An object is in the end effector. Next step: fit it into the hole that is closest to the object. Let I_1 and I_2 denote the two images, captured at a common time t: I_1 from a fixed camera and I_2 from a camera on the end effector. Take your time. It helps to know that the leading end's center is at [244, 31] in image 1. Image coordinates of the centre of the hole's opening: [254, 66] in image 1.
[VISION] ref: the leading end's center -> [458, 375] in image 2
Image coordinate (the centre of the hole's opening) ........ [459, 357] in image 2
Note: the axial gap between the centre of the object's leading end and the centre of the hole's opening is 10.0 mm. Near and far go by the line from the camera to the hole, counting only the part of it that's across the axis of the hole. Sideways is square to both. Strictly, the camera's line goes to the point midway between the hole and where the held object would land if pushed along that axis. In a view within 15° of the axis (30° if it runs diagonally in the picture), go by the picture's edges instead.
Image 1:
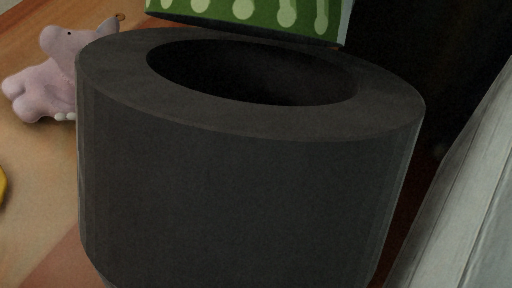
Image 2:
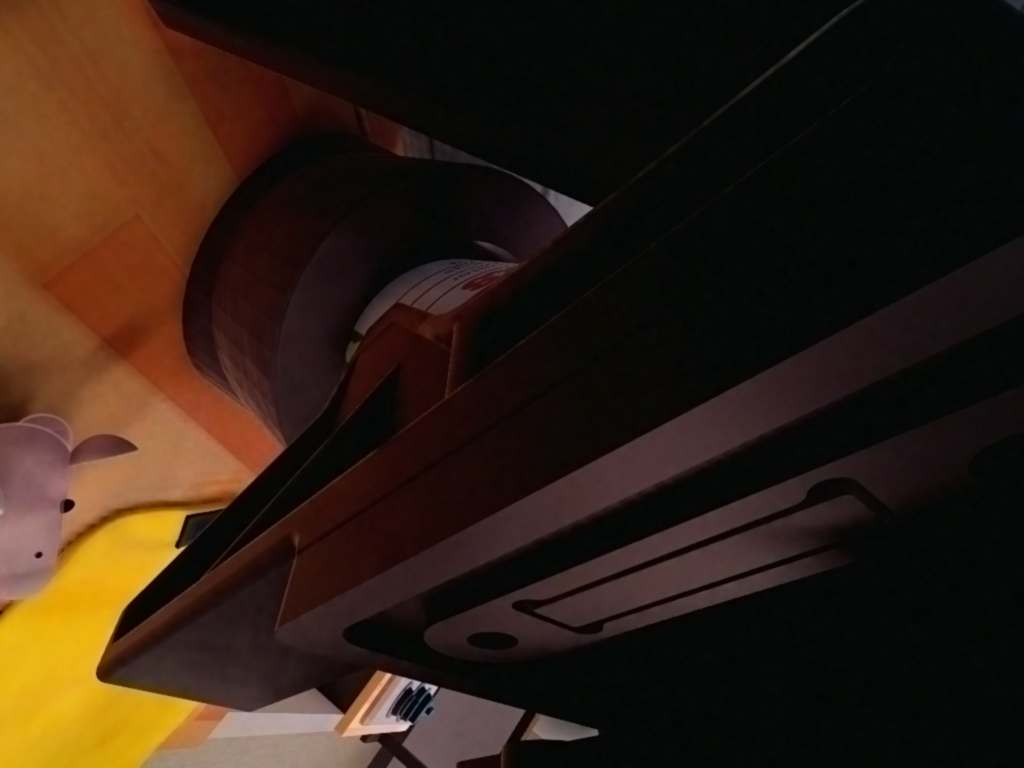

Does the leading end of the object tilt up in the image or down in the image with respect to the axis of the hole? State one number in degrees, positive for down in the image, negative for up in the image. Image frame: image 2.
+1
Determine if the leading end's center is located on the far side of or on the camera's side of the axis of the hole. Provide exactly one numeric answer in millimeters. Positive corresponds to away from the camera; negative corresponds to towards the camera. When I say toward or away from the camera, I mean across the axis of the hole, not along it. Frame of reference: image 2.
-4.9
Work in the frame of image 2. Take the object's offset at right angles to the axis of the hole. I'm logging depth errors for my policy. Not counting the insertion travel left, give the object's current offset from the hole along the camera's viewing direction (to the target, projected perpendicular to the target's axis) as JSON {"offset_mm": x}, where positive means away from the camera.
{"offset_mm": -4.9}
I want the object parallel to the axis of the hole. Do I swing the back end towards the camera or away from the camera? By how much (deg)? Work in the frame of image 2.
away, 14 degrees
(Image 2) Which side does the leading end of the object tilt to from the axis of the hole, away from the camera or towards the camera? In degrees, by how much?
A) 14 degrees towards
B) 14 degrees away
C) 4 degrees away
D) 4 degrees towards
B
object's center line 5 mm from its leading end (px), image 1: [247, 15]
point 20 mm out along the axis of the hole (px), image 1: [263, 4]
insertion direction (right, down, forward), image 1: [-0.14, 0.90, 0.42]
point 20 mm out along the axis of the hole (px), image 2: [498, 378]
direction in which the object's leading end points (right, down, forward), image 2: [-0.45, -0.21, 0.87]
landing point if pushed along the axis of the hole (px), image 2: [439, 365]
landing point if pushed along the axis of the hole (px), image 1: [241, 60]
